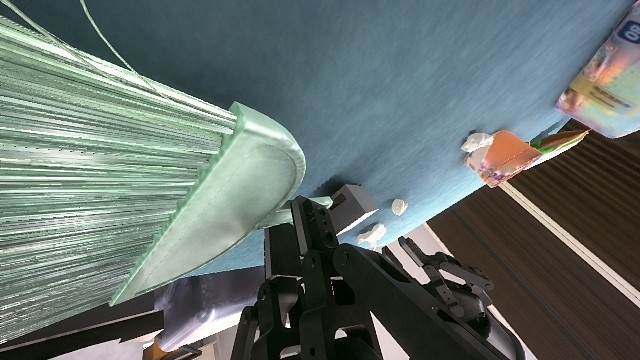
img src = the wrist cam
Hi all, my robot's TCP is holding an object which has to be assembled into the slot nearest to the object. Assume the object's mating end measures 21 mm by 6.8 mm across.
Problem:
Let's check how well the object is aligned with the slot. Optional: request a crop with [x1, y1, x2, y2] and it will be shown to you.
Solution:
[280, 140, 380, 240]
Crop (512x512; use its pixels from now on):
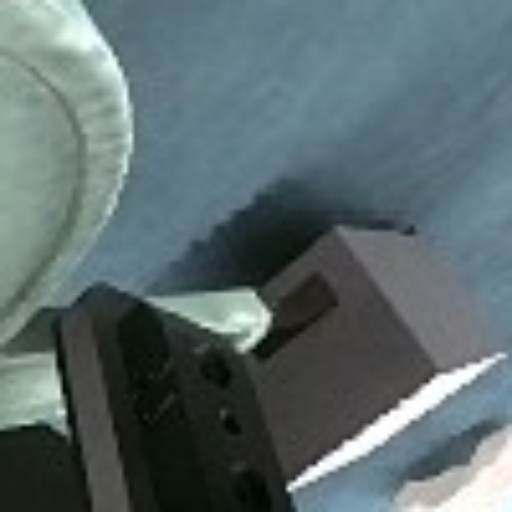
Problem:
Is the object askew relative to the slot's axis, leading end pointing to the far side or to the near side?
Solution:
Near side
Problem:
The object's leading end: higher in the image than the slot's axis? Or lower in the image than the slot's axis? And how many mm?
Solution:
Lower, 1.5 mm
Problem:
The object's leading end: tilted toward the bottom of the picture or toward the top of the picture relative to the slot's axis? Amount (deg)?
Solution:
Up, 1 degree
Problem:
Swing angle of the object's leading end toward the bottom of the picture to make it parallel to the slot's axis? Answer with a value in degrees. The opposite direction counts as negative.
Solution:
1
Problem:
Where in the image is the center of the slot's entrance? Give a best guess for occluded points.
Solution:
(288, 317)
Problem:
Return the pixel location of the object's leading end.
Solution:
(241, 331)
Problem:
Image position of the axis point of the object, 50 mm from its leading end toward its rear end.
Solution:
(66, 363)
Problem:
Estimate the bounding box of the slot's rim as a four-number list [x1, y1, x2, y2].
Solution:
[238, 269, 340, 365]
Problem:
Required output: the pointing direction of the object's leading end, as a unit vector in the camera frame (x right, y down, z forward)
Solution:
[0.51, 0.02, 0.86]
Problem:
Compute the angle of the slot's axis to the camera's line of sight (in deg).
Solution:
23 degrees
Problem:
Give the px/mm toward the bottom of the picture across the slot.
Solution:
4.9
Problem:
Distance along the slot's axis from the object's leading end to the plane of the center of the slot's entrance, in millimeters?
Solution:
Hard to tell from this far: about 23 to 44 mm. A closer look would help.
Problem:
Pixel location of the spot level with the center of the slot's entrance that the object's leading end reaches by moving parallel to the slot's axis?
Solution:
(298, 324)
